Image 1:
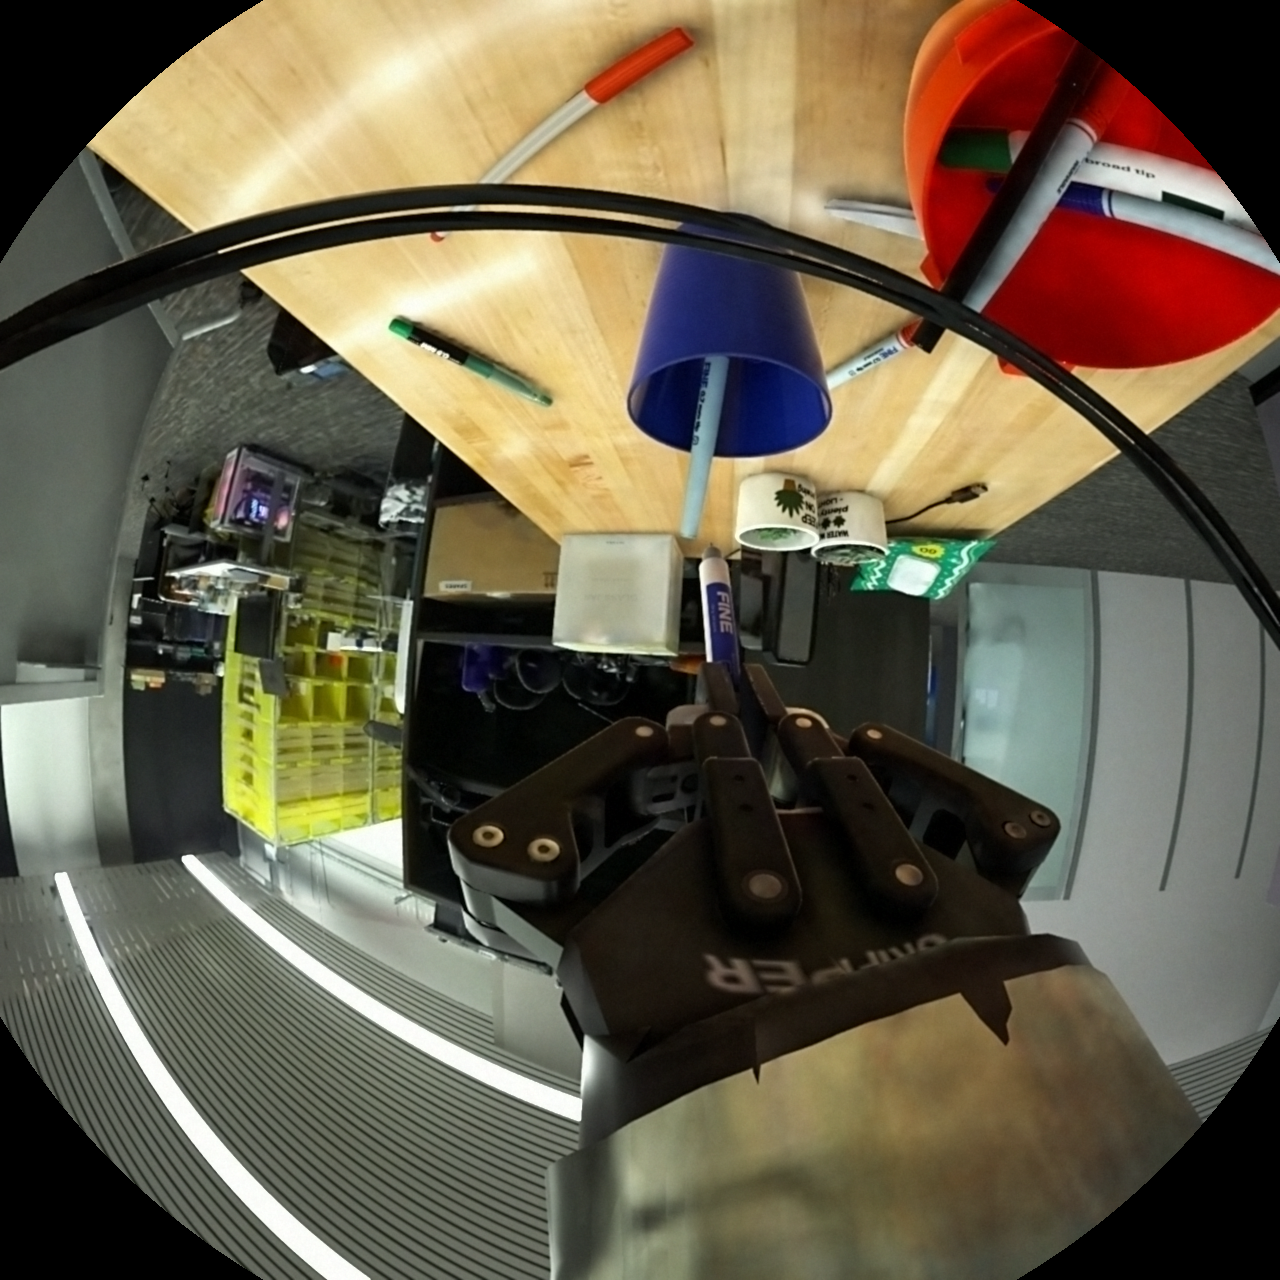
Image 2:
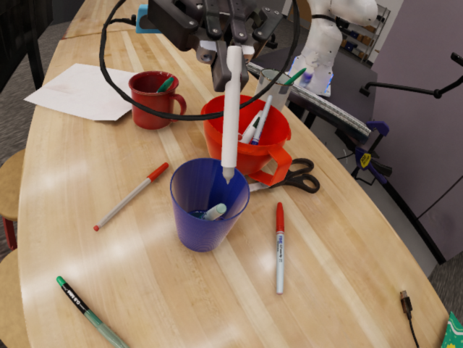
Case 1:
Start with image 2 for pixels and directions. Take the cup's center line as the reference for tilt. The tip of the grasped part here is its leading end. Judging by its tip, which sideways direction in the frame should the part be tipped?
Left
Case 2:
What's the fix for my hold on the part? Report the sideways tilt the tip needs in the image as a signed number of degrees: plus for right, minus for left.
-13°
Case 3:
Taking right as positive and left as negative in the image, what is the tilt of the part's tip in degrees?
13°
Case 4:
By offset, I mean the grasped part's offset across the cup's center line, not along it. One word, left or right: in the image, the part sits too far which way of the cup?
right
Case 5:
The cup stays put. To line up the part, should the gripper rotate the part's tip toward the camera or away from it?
Rotate the tip 30° away from the camera.
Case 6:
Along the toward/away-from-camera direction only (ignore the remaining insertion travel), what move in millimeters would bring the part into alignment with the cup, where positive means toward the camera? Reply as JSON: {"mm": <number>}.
{"mm": -30}
